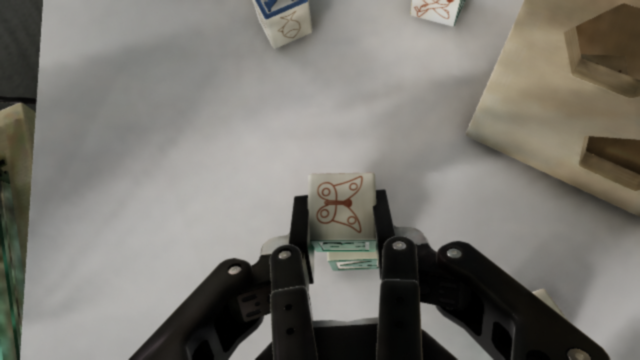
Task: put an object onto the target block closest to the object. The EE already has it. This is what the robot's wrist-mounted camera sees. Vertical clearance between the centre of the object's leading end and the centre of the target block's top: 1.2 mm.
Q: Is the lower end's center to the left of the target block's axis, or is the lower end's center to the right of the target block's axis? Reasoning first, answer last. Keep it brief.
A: Lower end at [345, 221], target block at [355, 229]
Gap along the axis ≈ 1.2 mm
Pushed straight on, it lands at [345, 222]
Its miss has a component of 8.7 px to the left
Scale that way ≈ 2.01 px/mm
Offset = 8.7 / 2.01 = 4.3 mm
So: left
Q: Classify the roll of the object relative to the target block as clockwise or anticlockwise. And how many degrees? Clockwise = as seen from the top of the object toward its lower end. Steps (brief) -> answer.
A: Across its lower end, its midline runs from [315, 222] to [375, 221]
Matched to the target block, that would run from [315, 223] to [375, 220]
So it's rolled about 2° clockwise
So: 2 deg clockwise
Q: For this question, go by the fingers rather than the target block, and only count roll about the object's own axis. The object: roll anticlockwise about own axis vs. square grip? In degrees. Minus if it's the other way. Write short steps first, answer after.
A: Across its lower end, its midline runs from [315, 222] to [375, 221]
Square in the fingers, that would run from [315, 224] to [375, 219]
So it's rolled about 4° clockwise
So: -4
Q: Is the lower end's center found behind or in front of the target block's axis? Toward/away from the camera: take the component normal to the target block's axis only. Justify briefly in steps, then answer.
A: Lower end at [345, 221], target block at [355, 229]
Gap along the axis ≈ 1.2 mm
Pushed straight on, it lands at [345, 222]
Its miss has a component of 8.5 px away from the viewer
Scale that way ≈ 1.95 px/mm
Offset = 8.5 / 1.95 = 4.4 mm
So: behind
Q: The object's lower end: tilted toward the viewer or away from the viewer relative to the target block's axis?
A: away
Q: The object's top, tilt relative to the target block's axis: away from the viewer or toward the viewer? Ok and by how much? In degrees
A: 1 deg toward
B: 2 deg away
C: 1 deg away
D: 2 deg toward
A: D
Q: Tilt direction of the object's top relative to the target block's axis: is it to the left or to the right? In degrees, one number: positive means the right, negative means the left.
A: 0
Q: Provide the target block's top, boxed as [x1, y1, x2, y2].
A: [324, 197, 388, 261]
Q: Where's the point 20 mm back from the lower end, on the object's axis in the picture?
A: [343, 211]
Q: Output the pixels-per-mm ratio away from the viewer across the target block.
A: 2.0
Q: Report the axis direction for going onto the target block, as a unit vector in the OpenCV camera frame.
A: [0.12, 0.36, 0.93]
